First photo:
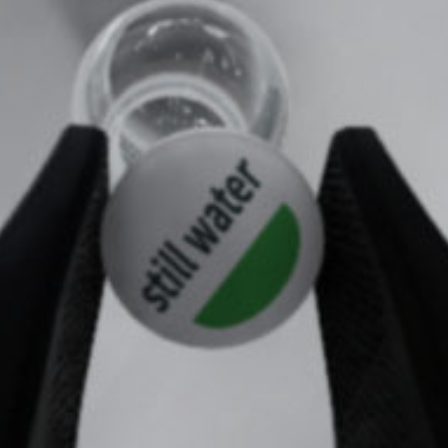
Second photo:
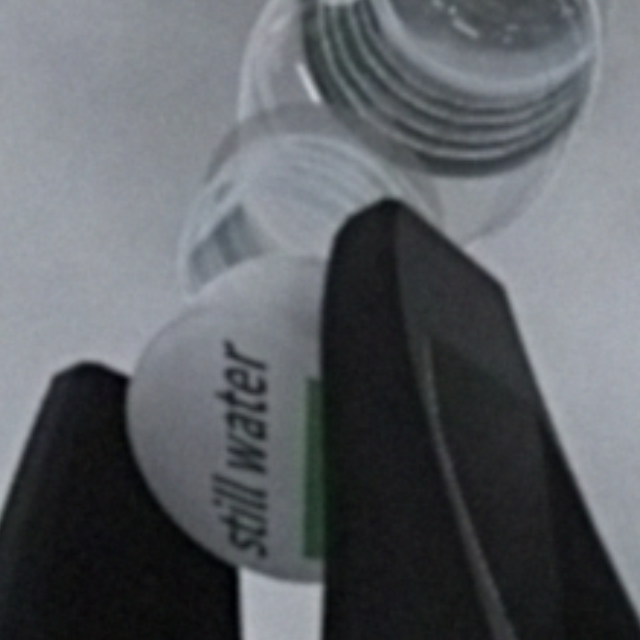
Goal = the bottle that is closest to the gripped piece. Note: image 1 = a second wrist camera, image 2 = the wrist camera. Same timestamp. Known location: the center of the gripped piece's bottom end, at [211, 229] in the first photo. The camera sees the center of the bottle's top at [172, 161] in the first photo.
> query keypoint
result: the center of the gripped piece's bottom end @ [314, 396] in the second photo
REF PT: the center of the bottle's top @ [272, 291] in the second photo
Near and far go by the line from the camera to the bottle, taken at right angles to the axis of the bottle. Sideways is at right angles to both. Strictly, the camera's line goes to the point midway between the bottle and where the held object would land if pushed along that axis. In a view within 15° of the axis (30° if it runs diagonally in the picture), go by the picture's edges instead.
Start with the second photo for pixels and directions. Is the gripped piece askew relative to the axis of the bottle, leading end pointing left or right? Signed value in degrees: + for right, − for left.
+7
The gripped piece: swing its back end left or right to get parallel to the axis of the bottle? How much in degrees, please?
7 degrees right
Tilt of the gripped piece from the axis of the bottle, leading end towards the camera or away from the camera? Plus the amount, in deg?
3 degrees away
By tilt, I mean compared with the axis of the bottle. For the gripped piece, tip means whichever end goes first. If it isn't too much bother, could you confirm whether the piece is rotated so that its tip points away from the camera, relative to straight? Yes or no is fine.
Yes
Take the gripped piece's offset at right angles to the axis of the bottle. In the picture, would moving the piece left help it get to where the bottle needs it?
Yes
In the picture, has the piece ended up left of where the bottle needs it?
No
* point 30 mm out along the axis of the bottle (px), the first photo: [165, 207]
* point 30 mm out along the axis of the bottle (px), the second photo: [159, 455]
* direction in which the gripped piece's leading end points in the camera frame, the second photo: [0.43, -0.42, 0.80]
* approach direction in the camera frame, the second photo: [0.35, -0.53, 0.78]
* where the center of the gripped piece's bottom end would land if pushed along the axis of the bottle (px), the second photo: [354, 323]
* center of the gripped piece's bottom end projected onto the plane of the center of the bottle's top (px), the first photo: [209, 205]
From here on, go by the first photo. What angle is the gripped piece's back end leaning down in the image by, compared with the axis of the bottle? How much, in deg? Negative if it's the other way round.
-8
